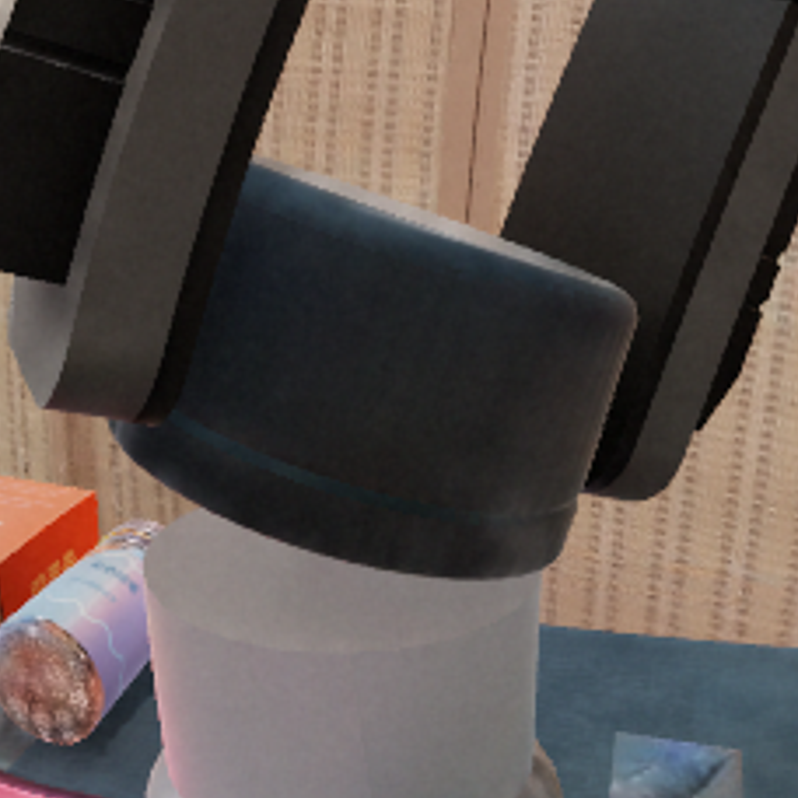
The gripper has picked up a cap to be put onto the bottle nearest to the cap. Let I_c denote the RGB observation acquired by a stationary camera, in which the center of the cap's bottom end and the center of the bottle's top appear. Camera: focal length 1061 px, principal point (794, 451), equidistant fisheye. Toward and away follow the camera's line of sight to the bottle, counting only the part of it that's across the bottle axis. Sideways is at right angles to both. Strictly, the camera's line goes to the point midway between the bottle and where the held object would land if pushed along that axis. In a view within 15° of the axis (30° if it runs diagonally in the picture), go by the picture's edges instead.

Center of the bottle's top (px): (342, 552)
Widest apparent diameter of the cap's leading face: 478 px
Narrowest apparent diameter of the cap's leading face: 142 px
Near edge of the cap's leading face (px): (338, 565)
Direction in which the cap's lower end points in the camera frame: [-0.37, 0.92, 0.12]
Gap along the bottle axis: 4.9 mm
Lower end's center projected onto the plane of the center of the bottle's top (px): (335, 543)
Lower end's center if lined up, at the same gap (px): (342, 482)
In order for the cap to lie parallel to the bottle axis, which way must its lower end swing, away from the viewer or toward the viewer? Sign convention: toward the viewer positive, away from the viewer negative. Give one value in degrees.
-3
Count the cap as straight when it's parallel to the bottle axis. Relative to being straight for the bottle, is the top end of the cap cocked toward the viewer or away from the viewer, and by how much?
Away from the viewer, 3°
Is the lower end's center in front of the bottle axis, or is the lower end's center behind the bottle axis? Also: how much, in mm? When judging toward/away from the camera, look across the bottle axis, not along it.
Behind, 1.5 mm
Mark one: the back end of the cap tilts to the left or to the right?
right
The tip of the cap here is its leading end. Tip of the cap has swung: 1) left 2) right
1
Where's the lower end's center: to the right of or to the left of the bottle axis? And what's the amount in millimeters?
Left, 0.5 mm
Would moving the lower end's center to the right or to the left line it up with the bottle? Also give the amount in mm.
Right, 0.5 mm
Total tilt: 16°
